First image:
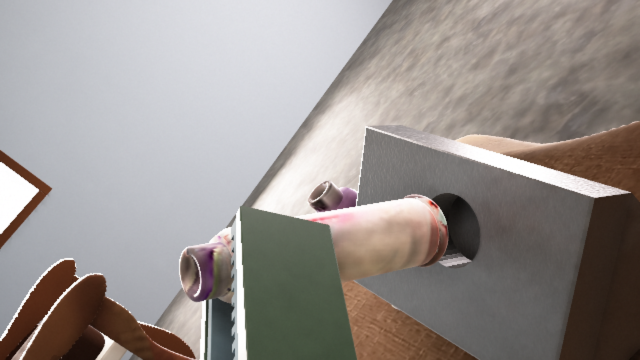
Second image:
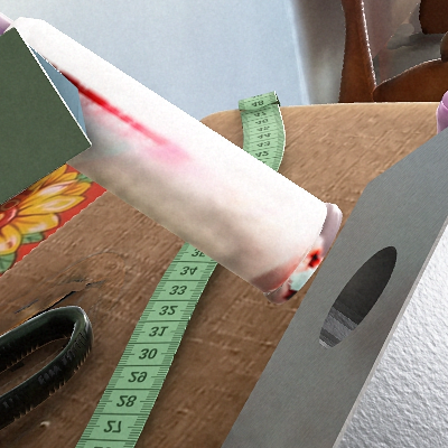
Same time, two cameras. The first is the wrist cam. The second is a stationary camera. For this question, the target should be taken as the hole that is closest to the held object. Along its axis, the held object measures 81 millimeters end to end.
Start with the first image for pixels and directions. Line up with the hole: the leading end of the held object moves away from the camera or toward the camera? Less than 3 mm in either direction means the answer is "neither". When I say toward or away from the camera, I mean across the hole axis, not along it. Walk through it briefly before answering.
The first image: leading end at x=421, y=230, hole at x=449, y=230
The second image: leading end at x=308, y=257, hole at x=357, y=297
Let g be the gap along the axis, d the offset away from the first image's camera, and s the offset downward in the first image
s ≈ -1.6 mm
In the first image it looks 8.9 mm out along the axis: 0.69 g + 0.72 d = 8.9
In the second image it looks 12.7 mm out along the axis: 0.96 g + 0.23 d + 0.17 s = 12.7
Solving: g = 13.7 mm, d = -0.8 mm
=> neither
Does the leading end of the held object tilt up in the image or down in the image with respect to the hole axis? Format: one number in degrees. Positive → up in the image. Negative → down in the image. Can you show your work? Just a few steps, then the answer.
Leading end at x=421, y=230
50 mm back along its center line: x=292, y=251
If it were straight, that would be at x=289, y=250
The difference has a component of 2.0 px down in the image
At about 3.67 px/mm, that's 2.0 / 3.67 = 0.5 mm
Its back end leans asin(0.5 / 50) = 1° that way, so its leading end points up in the image
=> 1
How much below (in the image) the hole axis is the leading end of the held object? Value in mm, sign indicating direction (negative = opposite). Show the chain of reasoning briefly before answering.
Leading end at x=421, y=230, hole at x=449, y=230
Gap along the axis ≈ 13.8 mm
Pushed straight in, it lands at x=450, y=225
Its miss has a component of 4.7 px up in the image
Scale that way ≈ 3.02 px/mm
Offset = 4.7 / 3.02 = 1.6 mm
=> -1.6
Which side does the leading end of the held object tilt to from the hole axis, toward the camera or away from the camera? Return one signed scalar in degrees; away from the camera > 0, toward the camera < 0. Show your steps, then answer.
If it were straight, the held object would be seen about 46° from end-on
It's seen about 45° from end-on
Its back end leans 46 - 45 = 1° toward the camera, so its leading end points away from the camera
=> 1
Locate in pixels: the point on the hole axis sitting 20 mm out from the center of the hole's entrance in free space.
x=405, y=237
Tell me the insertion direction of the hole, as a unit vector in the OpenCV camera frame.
[0.81, -0.06, 0.58]
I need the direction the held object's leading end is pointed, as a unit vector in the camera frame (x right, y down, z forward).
[0.80, -0.07, 0.60]
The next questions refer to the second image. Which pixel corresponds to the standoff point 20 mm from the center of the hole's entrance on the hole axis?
x=280, y=241
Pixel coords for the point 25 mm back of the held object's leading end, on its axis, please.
x=207, y=188
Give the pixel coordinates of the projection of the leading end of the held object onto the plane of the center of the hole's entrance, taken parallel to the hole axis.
x=360, y=295
